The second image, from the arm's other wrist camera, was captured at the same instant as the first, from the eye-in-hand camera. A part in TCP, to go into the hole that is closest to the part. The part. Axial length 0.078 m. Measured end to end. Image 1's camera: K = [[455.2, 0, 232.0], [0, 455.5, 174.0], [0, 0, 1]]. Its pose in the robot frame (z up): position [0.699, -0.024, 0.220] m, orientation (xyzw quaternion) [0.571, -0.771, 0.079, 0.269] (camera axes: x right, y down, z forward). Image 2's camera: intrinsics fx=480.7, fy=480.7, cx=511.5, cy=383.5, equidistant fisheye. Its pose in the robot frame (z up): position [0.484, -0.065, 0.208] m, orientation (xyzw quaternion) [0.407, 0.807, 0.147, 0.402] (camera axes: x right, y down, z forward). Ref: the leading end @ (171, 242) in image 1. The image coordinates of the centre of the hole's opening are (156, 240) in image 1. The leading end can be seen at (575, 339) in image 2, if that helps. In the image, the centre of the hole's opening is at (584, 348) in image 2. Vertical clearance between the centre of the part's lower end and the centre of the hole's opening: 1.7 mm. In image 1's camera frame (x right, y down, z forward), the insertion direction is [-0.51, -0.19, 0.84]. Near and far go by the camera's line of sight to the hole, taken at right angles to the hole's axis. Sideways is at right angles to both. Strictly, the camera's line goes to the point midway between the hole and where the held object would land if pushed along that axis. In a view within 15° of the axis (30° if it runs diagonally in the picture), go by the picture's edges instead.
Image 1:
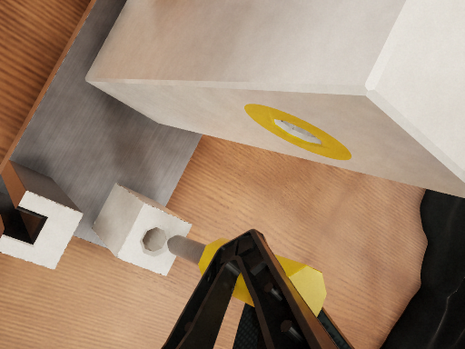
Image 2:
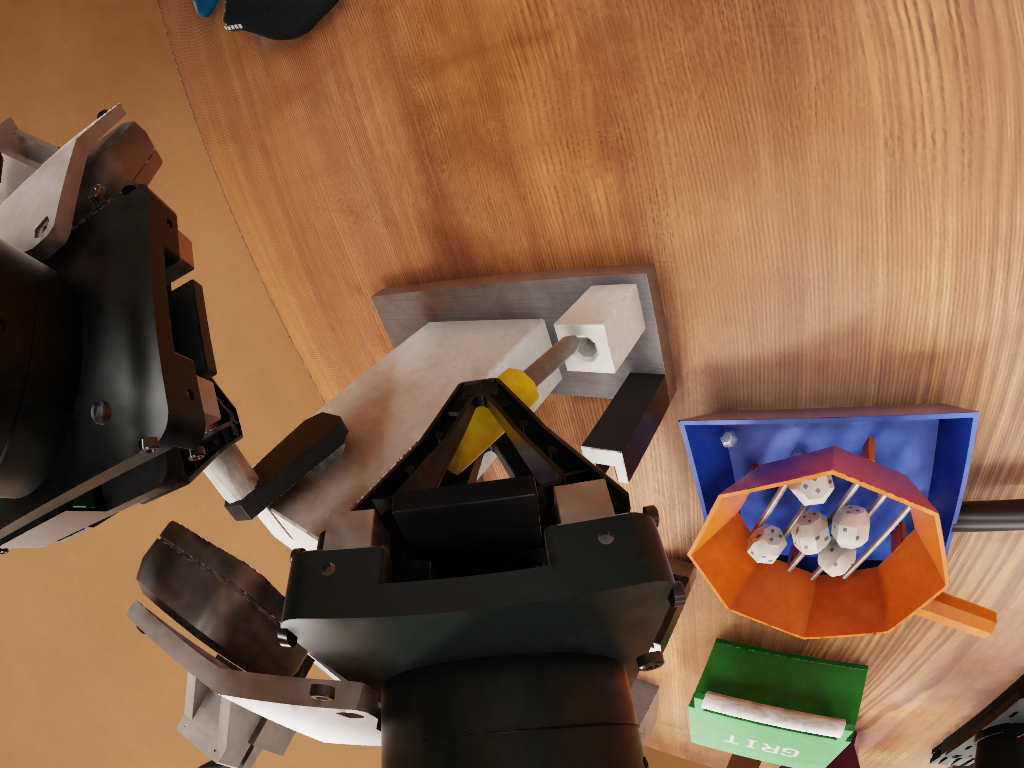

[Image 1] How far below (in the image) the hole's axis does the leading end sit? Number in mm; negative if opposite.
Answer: 1.4

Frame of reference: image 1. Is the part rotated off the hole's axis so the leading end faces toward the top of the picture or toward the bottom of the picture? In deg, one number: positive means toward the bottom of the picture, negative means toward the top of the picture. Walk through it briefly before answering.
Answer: Leading end at (171, 242)
50 mm back along its center line: (243, 271)
If it were straight, that would be at (233, 291)
The difference has a component of 16.7 px toward the top of the picture
At about 2.93 px/mm, that's 16.7 / 2.93 = 5.7 mm
Its tail end leans asin(5.7 / 50) = 7° that way, so its leading end points toward the bottom of the picture
Answer: 7

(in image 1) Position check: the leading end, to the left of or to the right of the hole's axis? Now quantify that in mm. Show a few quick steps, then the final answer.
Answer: Leading end at (171, 242), hole at (156, 240)
Gap along the axis ≈ 1.7 mm
Pushed straight in, it lands at (169, 241)
Its miss has a component of 13.8 px to the right
Scale that way ≈ 2.35 px/mm
Offset = 13.8 / 2.35 = 5.9 mm
Answer: Right, 5.9 mm

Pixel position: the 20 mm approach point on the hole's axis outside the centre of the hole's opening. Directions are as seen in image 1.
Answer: (175, 257)

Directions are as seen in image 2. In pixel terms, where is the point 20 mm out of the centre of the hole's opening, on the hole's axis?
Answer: (562, 374)

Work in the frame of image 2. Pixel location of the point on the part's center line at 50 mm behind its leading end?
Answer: (497, 407)

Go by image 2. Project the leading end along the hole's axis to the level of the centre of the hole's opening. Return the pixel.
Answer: (577, 337)

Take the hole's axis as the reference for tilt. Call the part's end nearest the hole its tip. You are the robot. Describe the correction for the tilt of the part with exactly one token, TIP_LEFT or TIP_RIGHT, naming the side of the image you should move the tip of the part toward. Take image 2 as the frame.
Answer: TIP_LEFT

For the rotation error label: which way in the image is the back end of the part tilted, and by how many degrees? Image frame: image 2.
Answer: Left, 6°
